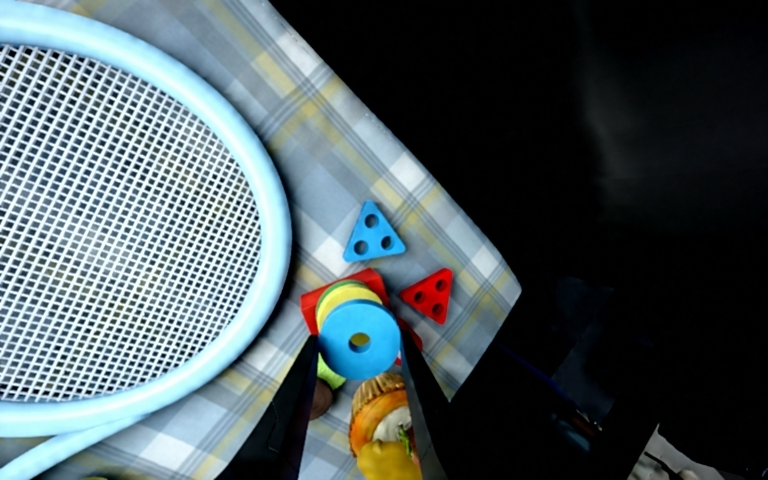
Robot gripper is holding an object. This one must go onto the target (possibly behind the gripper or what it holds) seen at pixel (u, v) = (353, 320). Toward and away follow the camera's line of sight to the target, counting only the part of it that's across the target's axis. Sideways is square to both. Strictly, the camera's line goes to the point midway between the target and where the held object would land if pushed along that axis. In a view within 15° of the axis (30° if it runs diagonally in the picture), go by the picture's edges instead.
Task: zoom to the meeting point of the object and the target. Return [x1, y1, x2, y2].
[290, 240, 460, 410]
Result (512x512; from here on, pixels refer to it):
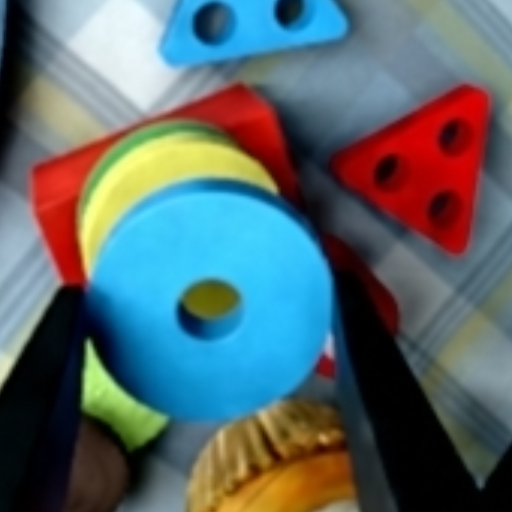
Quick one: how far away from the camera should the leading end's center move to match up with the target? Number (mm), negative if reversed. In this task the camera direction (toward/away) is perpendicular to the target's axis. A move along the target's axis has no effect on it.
1.9
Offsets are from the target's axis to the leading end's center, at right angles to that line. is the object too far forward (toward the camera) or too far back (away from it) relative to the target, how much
too far forward, 1.9 mm
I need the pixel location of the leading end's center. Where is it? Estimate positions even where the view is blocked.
x=211, y=287
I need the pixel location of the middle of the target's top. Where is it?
x=189, y=241
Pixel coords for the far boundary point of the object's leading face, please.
x=255, y=385
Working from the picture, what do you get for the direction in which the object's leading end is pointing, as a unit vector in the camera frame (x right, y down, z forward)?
[-0.07, -0.16, 0.98]
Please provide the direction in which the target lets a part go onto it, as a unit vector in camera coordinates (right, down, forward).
[-0.31, -0.14, 0.94]
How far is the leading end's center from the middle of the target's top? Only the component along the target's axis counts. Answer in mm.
23.6 mm
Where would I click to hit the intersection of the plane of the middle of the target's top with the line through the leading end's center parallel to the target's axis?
x=186, y=234
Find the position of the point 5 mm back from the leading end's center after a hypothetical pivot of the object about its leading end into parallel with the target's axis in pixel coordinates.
x=217, y=301
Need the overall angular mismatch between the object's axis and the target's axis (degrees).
14
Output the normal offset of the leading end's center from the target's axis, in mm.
1.9
